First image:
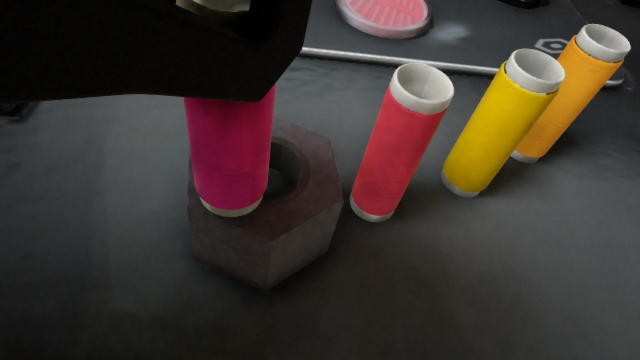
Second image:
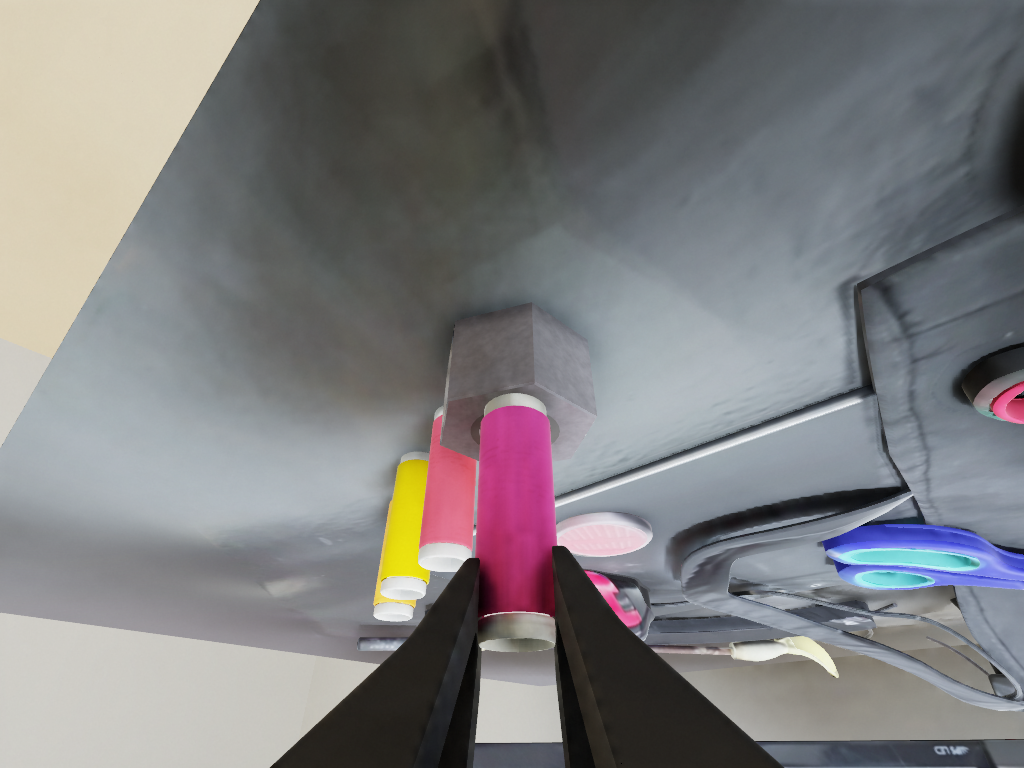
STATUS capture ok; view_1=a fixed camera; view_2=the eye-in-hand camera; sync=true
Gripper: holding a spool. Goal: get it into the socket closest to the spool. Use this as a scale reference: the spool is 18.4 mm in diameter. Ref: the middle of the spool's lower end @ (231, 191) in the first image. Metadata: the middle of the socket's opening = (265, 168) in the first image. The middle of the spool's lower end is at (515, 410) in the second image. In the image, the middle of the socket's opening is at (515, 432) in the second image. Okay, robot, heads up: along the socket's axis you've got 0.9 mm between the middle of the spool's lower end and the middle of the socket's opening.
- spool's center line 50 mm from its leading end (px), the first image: (228, 25)
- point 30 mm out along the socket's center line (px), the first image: (272, 86)
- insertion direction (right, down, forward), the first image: [-0.15, 0.61, 0.77]
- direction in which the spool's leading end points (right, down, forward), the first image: [-0.15, 0.61, 0.77]
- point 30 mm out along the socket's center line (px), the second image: (515, 532)
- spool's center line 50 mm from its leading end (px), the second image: (517, 606)
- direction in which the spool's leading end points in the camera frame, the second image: [0.00, -0.79, 0.61]
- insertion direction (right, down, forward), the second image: [0.00, -0.79, 0.61]
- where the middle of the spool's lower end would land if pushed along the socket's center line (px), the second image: (515, 407)
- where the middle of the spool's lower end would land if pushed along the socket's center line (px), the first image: (231, 193)
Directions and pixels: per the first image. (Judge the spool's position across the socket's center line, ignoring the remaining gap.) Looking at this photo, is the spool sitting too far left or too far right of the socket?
It's sitting too far left.
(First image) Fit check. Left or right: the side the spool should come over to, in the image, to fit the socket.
Right
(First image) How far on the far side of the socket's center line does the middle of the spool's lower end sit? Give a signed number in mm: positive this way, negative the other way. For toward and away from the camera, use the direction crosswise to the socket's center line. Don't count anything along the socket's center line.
-9.4
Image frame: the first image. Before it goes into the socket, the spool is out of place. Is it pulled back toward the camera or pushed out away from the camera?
Pulled back
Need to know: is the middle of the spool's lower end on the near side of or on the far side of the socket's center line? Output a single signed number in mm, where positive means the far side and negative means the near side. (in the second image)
-13.0
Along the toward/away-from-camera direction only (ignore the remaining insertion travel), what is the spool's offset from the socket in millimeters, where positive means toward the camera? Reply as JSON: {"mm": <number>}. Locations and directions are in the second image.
{"mm": 13.0}
